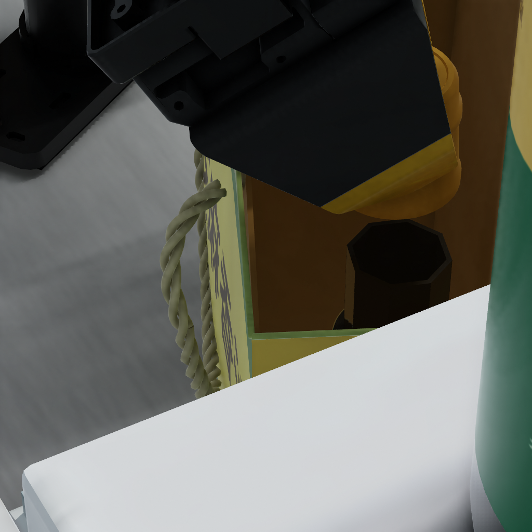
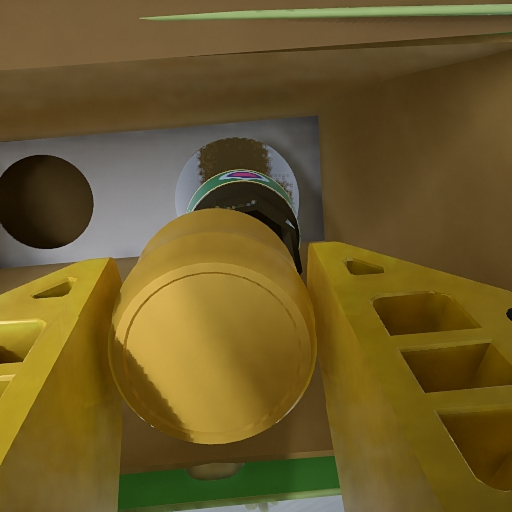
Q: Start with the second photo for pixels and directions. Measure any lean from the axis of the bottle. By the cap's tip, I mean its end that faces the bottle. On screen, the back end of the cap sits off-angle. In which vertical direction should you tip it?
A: Up
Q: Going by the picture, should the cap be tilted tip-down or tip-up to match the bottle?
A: tip-down
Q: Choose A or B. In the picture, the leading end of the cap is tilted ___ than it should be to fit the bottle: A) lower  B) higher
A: B
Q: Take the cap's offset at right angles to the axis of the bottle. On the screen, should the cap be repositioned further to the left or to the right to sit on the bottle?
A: It should be repositioned further to the right.
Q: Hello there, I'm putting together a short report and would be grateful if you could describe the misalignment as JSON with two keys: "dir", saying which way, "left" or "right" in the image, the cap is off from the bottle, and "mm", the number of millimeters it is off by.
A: {"dir": "left", "mm": 6.8}
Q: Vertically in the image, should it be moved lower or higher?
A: Higher
